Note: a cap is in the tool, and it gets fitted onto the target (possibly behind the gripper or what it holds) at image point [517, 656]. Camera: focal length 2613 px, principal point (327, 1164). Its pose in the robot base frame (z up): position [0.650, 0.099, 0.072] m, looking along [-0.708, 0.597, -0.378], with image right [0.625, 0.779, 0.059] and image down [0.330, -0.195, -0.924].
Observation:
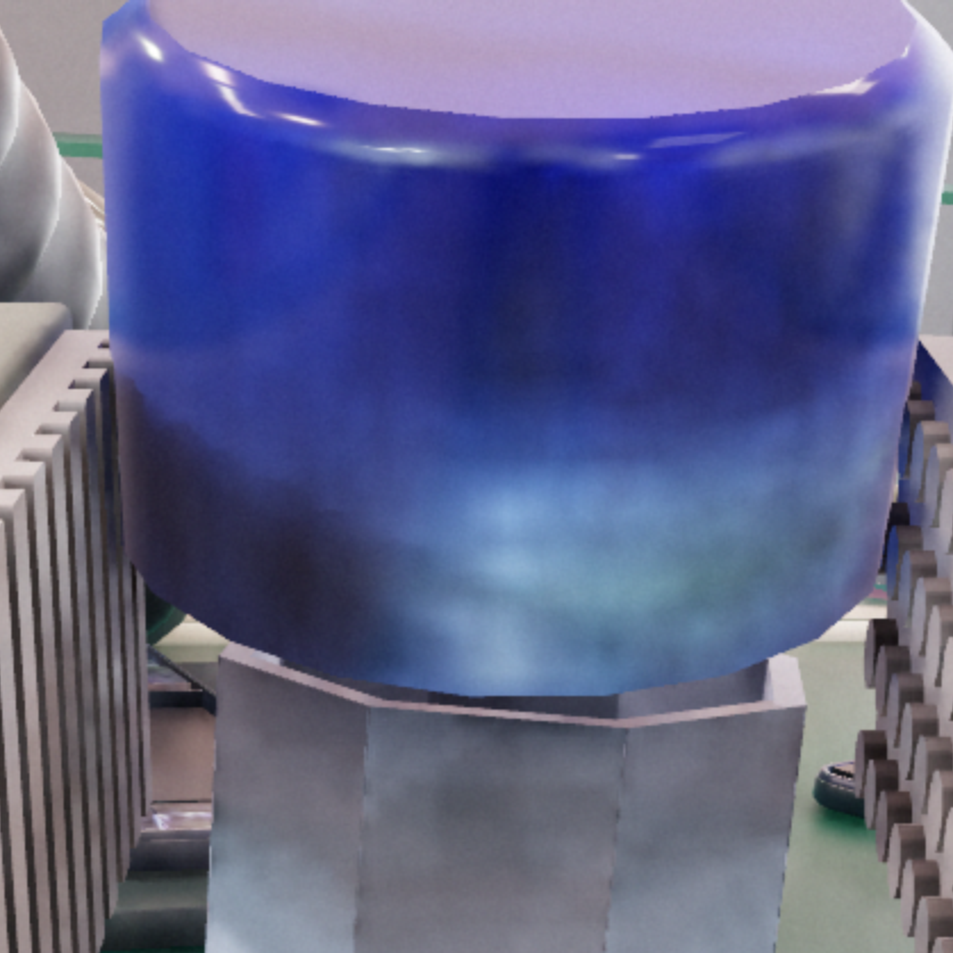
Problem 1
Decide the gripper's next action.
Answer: Tilt the cap's tail end 16 degrees away from the camera, pivoting on its lower end. Move the cap 1.4 mm right and 4.9 mm away from the camera. Then slide it straight on.
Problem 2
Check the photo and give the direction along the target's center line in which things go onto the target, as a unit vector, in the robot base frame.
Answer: [0.00, 0.00, -1.00]
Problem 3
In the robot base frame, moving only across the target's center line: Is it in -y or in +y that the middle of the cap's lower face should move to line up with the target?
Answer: +y
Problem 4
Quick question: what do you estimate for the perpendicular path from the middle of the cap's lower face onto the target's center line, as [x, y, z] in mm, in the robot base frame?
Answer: [-2.6, 4.4, 0.0]
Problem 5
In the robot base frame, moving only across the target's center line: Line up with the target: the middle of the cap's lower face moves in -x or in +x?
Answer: -x
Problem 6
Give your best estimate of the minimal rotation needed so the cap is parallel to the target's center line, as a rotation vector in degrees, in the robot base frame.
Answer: [-12, -11, 0]
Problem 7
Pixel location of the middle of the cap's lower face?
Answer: (498, 514)
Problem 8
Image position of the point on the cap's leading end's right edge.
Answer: (886, 535)
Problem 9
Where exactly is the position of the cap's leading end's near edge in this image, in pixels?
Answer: (483, 697)
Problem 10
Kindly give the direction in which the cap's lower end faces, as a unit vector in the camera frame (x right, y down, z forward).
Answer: [-0.02, 0.78, 0.62]
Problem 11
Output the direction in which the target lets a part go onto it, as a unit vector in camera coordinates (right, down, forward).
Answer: [-0.06, 0.92, 0.38]
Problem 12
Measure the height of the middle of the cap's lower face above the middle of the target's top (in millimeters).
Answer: 7.2 mm
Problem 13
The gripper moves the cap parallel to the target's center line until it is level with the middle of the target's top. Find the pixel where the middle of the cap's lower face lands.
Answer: (485, 675)
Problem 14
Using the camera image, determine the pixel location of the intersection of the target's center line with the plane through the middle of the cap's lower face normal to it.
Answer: (530, 501)
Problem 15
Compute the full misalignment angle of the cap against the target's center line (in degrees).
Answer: 16 degrees
